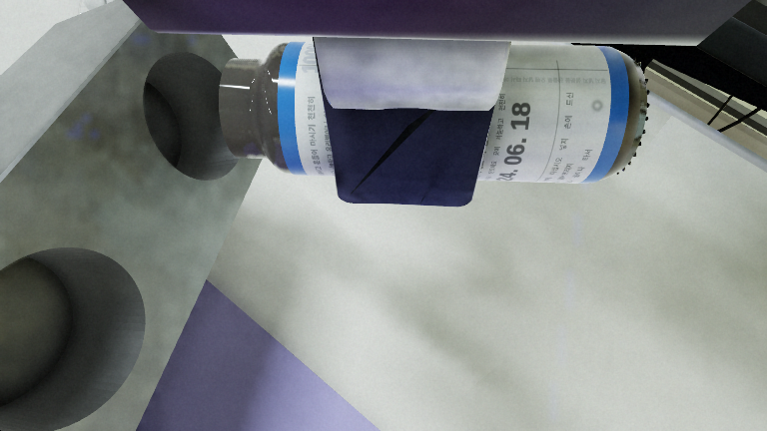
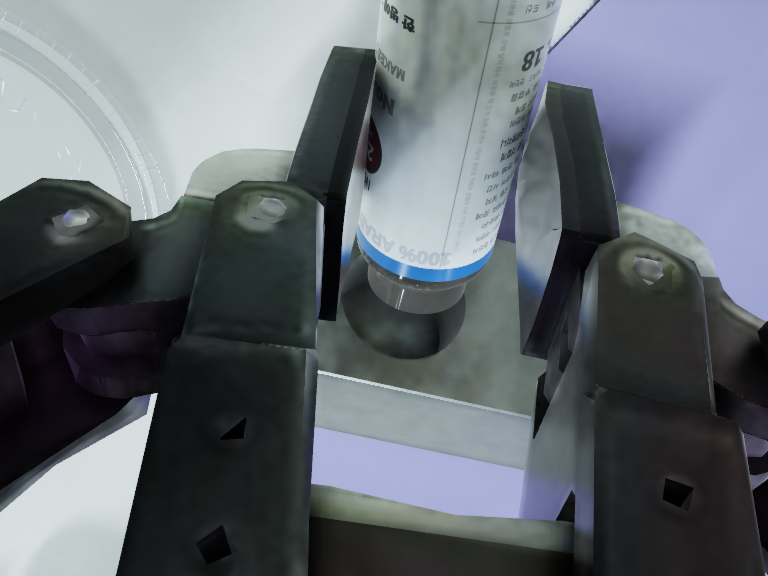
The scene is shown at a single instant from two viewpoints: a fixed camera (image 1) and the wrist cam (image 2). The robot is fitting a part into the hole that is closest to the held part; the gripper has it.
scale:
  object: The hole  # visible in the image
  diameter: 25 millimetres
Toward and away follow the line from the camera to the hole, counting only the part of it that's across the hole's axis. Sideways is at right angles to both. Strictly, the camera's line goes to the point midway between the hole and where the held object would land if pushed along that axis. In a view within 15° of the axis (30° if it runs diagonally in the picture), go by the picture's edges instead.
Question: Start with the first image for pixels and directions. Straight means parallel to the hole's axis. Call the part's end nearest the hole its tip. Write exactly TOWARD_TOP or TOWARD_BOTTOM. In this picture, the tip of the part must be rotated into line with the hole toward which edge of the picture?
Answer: TOWARD_BOTTOM
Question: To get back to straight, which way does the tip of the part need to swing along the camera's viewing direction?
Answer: Away from the camera
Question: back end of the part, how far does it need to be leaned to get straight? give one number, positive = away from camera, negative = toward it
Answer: -18°
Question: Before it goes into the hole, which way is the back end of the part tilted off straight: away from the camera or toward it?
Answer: The back end is tilted 18° away from the camera.
